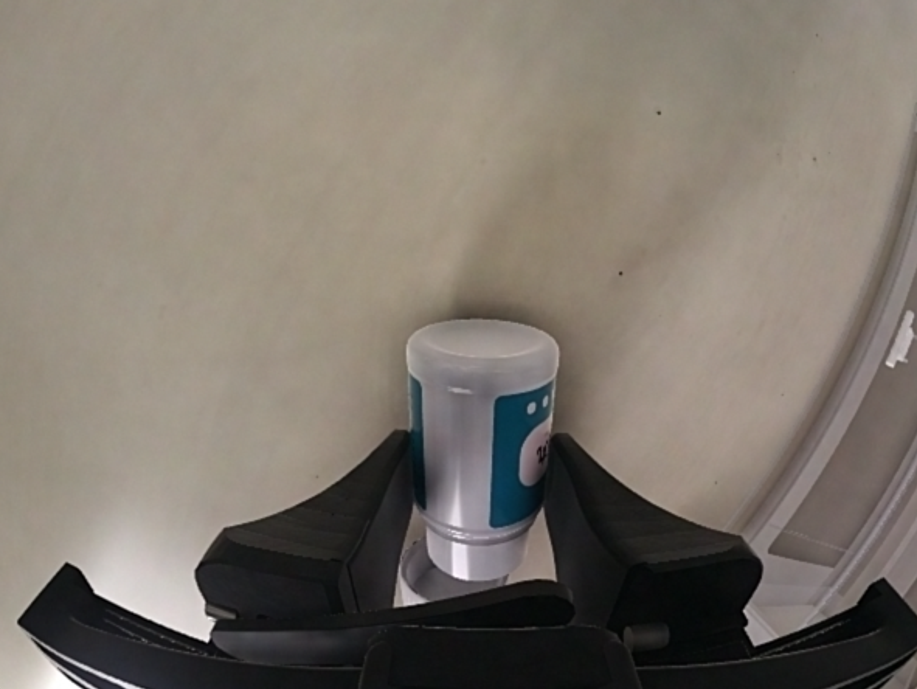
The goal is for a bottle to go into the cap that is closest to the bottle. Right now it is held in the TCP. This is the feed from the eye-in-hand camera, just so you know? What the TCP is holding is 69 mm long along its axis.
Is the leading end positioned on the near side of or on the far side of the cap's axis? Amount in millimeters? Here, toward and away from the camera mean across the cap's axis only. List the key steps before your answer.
Leading end at x=477, y=545, cap at x=454, y=565
Gap along the axis ≈ 9.9 mm
Pushed straight in, it lands at x=476, y=566
Its miss has a component of 0.1 px to the far side
Scale that way ≈ 2.13 px/mm
Offset = 0.1 / 2.13 = 0.0 mm
So: 0.0 mm

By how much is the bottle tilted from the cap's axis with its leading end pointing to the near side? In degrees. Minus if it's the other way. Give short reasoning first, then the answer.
Leading end at x=477, y=545
50 mm back along its center line: x=480, y=404
If it were straight, that would be at x=482, y=404
The difference has a component of 0.5 px to the near side
At about 1.65 px/mm, that's 0.5 / 1.65 = 0.3 mm
Its tail end leans asin(0.3 / 50) = 0° that way
So: 0

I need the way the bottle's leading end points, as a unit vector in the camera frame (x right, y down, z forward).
[-0.04, 0.98, 0.21]

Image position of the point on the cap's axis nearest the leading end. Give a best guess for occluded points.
x=454, y=544

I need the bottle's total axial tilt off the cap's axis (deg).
1 deg
